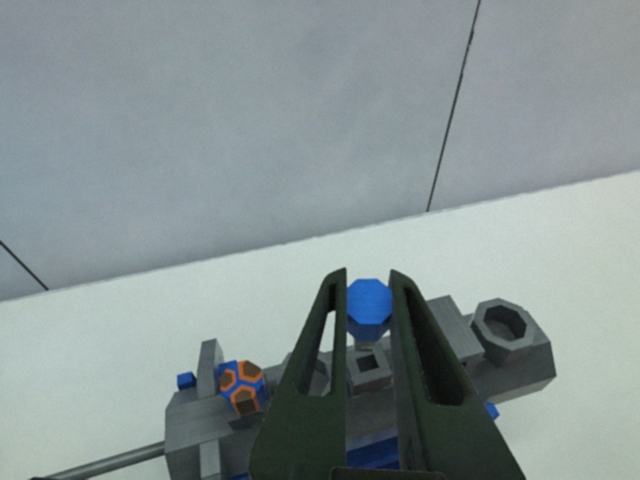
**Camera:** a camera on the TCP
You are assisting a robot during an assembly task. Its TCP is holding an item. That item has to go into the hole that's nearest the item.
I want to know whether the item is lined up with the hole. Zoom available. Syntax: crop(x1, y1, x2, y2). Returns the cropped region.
crop(290, 290, 410, 410)
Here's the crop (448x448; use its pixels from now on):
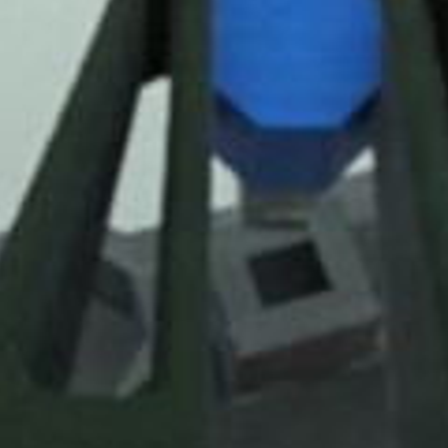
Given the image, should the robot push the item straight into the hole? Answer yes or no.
No. Tilt the item's top 8.7° away from the camera, pivoting on its lower end. Twist it 16.5° counterclockwise, as seen from its top. Shift the item 2.7 mm right. Then guide it straight in.
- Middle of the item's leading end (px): [273, 203]
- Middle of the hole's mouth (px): [288, 273]
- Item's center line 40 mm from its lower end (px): [291, 49]
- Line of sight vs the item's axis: 18.7°
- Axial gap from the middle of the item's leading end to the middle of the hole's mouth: 15.4 mm
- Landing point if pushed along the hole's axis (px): [265, 265]
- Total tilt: 8.7°
